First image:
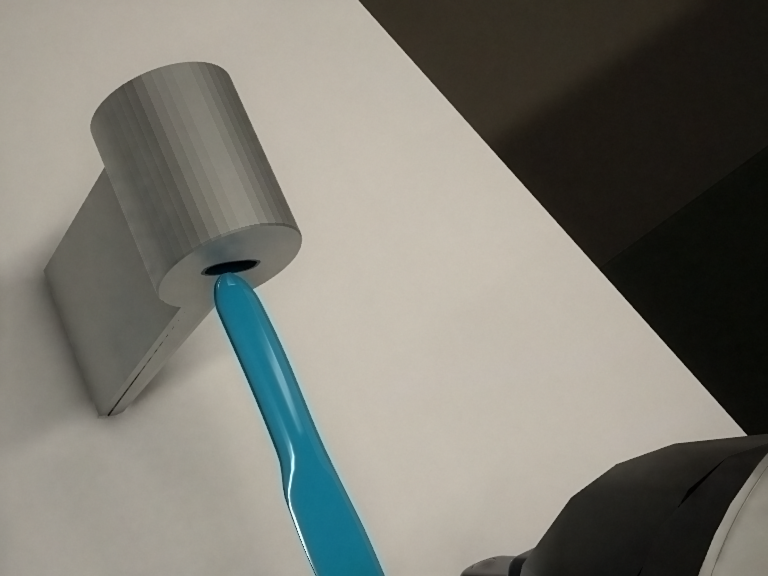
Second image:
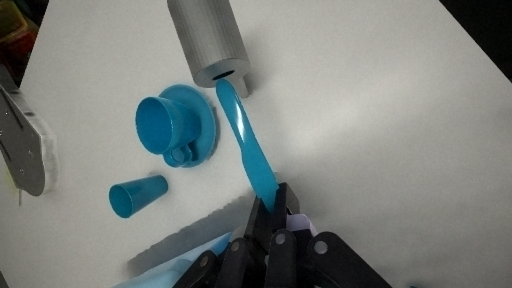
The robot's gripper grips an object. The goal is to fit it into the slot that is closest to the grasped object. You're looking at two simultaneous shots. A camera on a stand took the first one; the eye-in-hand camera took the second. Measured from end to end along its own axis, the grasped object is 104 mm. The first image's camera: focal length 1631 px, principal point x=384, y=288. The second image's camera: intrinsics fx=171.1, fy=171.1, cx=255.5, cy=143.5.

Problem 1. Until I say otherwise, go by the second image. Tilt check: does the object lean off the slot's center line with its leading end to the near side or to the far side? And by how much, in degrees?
near side, 4°
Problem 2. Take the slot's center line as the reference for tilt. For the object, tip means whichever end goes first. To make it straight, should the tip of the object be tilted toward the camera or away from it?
The tip should be tilted 4° away from the camera.
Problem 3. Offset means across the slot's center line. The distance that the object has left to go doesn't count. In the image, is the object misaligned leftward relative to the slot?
Yes
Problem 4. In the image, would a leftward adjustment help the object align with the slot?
No
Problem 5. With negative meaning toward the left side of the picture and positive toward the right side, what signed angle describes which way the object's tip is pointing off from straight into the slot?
-5°
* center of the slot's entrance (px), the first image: x=231, y=267
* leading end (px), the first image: x=225, y=274
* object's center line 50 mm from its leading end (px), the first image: x=310, y=472
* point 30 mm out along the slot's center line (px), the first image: x=279, y=380
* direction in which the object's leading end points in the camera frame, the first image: [-0.40, -0.88, 0.23]
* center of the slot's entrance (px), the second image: x=223, y=75
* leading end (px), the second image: x=219, y=79
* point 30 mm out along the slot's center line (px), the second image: x=239, y=121
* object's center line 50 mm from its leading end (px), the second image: x=252, y=152
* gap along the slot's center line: 2.0 mm
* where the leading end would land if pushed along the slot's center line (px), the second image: x=218, y=76
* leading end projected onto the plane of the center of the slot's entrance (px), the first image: x=221, y=267
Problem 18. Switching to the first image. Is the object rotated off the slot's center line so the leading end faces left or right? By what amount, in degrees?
0°
